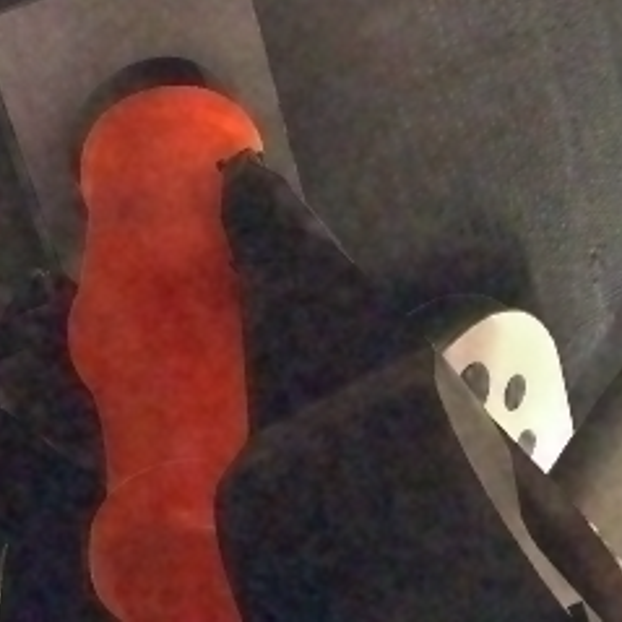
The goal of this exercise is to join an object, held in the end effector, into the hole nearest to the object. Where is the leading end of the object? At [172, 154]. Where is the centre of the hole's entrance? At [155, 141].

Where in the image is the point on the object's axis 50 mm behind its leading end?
[182, 392]

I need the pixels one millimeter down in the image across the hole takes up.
5.4

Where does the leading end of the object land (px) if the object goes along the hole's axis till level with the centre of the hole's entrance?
[155, 138]

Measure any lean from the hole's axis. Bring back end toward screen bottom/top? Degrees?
Toward screen top, 15°

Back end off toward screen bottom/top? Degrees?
Toward screen bottom, 15°

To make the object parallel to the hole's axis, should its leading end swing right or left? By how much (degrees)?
left, 18°
